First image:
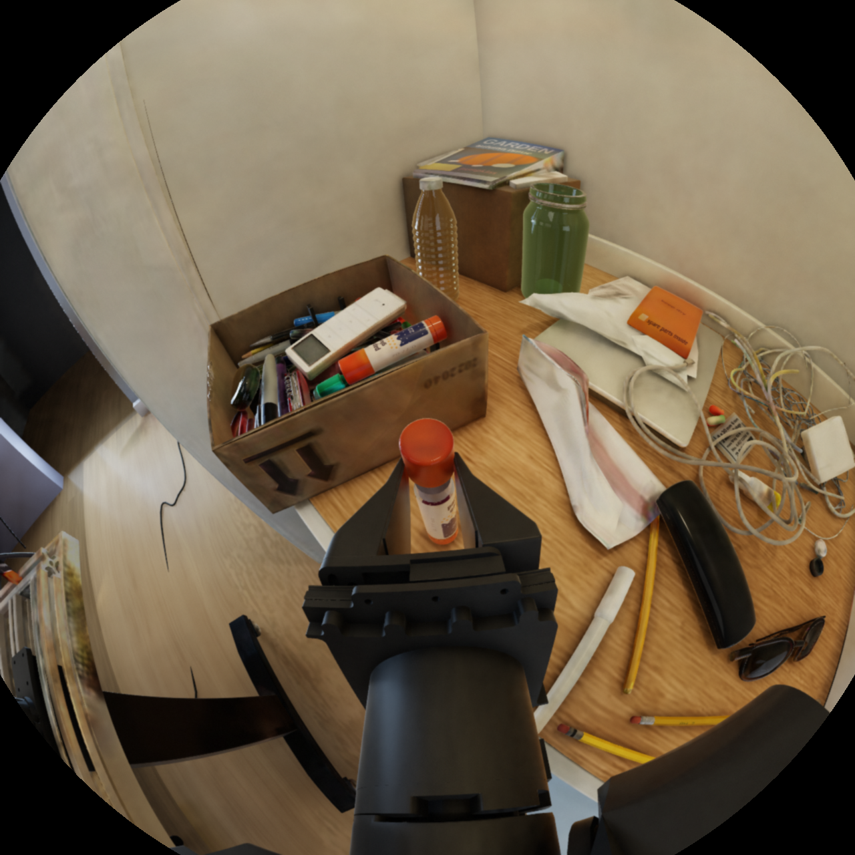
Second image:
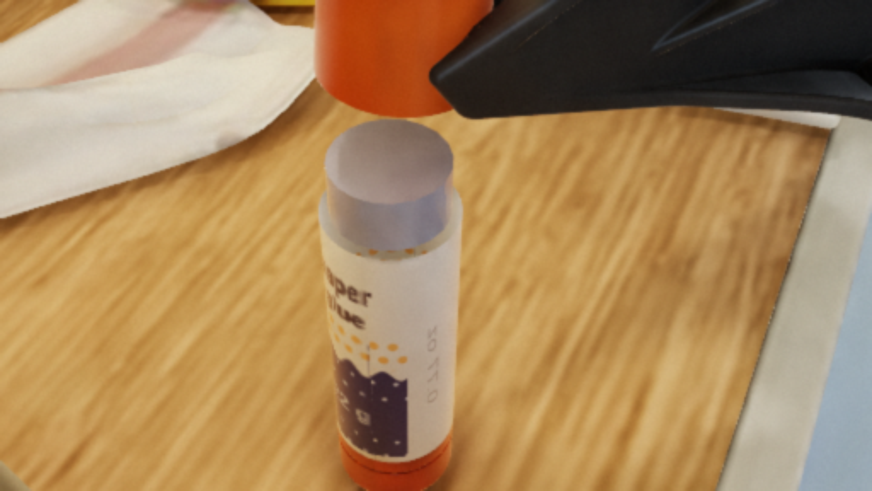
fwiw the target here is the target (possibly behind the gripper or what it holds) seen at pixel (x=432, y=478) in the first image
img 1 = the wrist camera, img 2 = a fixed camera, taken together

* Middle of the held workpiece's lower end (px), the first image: [430, 465]
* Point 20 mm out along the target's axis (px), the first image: [429, 460]
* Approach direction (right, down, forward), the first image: [0.09, 0.61, 0.79]
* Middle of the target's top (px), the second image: [388, 159]
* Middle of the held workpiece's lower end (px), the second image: [398, 68]
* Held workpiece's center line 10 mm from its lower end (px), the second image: [402, 13]
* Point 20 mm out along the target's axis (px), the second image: [386, 62]
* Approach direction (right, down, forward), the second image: [-0.01, 0.70, 0.71]
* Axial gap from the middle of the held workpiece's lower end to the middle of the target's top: 18 mm
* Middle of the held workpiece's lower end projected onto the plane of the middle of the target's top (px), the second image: [399, 155]
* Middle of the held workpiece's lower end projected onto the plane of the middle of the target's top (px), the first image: [432, 481]
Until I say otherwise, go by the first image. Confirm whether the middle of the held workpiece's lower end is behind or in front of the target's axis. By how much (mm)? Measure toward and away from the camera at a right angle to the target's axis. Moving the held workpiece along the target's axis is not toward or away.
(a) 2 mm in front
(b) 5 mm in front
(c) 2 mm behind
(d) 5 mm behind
a
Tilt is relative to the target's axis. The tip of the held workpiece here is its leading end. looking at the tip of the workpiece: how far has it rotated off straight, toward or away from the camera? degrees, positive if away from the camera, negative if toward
+6°
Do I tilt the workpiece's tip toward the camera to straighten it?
Yes.
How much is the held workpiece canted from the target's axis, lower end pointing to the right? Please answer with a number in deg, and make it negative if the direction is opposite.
-1
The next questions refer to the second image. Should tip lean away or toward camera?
away
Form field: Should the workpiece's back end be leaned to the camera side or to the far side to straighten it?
The back end should be leaned 3° to the camera side.
